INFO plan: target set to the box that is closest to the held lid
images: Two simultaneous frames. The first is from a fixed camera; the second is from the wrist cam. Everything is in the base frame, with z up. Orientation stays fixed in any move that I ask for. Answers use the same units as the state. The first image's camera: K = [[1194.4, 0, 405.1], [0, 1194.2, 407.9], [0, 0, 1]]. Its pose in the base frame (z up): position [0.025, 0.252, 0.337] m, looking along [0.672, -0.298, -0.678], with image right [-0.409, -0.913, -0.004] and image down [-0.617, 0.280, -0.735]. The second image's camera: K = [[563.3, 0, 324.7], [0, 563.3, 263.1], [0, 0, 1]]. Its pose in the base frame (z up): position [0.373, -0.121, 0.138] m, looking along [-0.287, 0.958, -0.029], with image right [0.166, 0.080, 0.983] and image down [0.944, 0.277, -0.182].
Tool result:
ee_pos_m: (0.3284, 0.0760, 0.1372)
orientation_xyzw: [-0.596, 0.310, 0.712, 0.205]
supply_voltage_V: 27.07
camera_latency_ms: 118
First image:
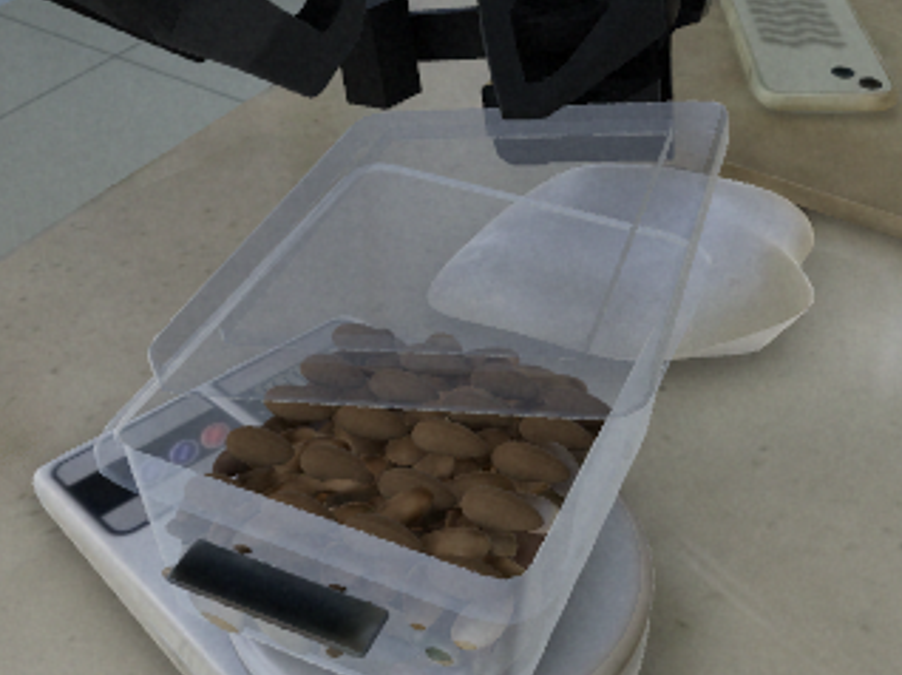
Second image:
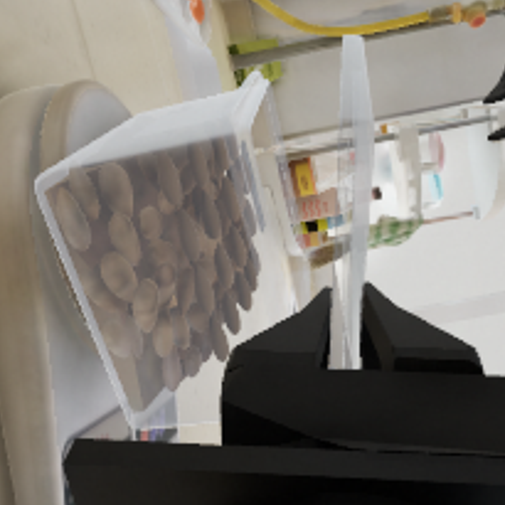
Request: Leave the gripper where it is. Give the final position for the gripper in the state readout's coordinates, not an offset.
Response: (0.3284, 0.0760, 0.1372)
